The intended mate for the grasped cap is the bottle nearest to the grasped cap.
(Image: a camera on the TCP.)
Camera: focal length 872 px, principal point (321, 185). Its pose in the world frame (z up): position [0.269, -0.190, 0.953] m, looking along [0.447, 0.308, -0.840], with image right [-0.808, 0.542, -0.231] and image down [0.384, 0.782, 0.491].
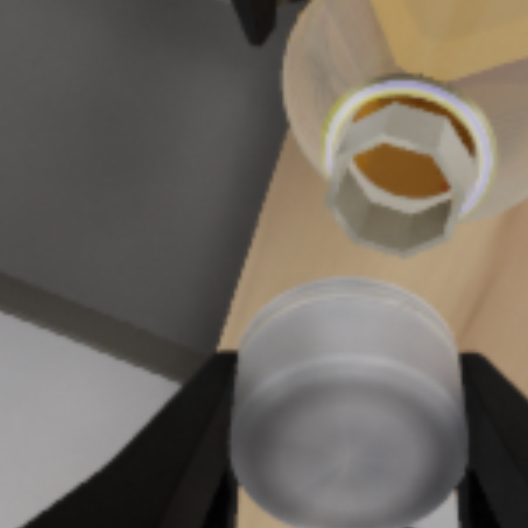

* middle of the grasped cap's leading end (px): (347, 370)
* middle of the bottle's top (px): (393, 198)
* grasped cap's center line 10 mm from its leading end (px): (348, 423)
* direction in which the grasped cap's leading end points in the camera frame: [0.02, -0.46, 0.89]
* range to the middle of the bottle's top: 14.6 cm
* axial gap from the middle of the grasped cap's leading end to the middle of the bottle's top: 37 mm
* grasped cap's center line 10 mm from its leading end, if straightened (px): (330, 425)
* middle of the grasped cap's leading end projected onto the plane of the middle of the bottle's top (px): (392, 223)
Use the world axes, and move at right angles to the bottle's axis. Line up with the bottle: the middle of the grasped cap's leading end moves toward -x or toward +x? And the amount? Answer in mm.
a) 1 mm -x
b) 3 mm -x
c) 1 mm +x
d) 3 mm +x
b
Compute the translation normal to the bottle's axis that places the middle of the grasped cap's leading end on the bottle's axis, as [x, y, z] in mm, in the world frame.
[-2.6, -4.1, 0.0]
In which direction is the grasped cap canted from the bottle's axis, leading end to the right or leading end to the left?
left
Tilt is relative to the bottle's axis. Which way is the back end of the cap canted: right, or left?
It's canted right.
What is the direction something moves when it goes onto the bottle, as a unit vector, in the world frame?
[0.00, 0.00, -1.00]
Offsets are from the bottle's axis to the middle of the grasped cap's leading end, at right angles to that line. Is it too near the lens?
No
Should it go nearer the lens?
Yes
